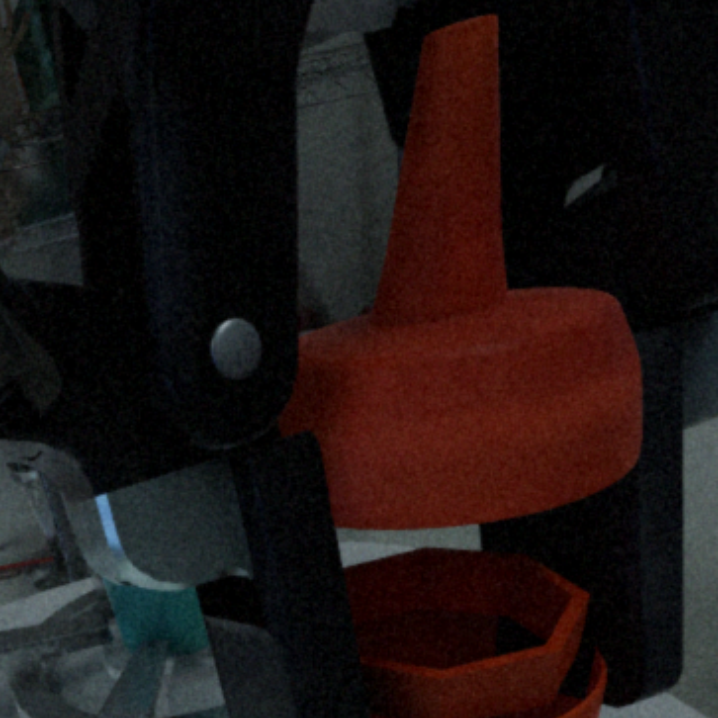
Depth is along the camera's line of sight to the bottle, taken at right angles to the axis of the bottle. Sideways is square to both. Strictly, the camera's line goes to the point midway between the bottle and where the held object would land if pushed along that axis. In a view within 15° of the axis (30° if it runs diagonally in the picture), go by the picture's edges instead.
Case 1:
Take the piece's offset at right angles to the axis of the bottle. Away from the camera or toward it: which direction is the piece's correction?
Toward the camera.
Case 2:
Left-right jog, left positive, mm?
-1.6 mm
